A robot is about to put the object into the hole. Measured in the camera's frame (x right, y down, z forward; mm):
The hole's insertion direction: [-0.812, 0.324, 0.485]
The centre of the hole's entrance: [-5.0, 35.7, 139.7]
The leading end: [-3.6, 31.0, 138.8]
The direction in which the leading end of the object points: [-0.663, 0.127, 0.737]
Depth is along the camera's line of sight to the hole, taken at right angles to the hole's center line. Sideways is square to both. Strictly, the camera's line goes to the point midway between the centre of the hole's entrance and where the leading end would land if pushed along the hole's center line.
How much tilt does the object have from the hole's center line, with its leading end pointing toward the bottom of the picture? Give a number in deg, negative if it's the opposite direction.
-11.8
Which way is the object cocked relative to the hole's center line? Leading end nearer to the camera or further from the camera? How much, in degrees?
Further, 16.7°
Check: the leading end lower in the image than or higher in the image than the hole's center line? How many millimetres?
Higher, 3.9 mm
